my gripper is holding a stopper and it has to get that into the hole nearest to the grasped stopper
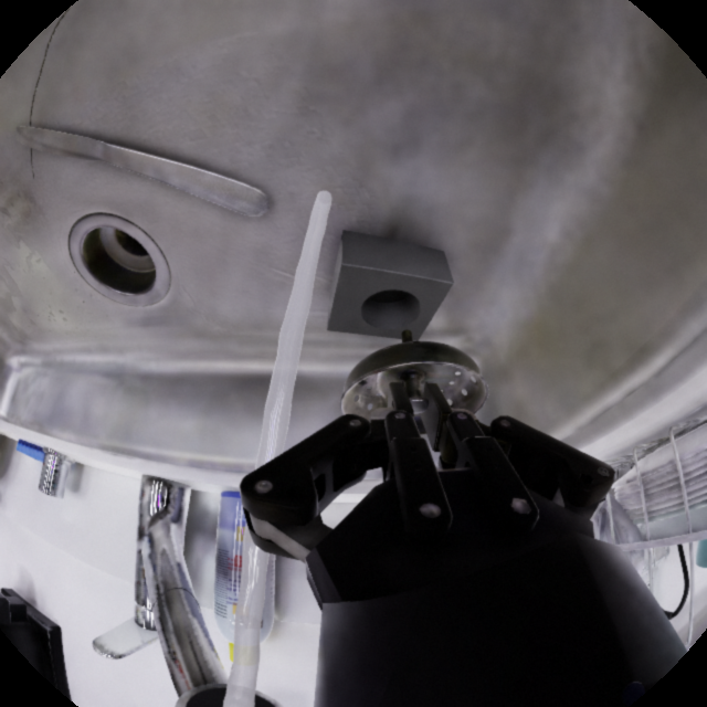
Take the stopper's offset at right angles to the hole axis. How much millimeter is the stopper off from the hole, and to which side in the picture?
8.5 mm to the right

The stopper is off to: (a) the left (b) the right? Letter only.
b

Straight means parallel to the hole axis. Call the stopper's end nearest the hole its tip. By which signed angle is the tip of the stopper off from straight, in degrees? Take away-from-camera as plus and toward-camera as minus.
+5°

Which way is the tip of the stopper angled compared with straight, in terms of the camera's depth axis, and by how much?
Away from the camera, 5°

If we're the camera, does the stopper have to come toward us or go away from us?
away from us
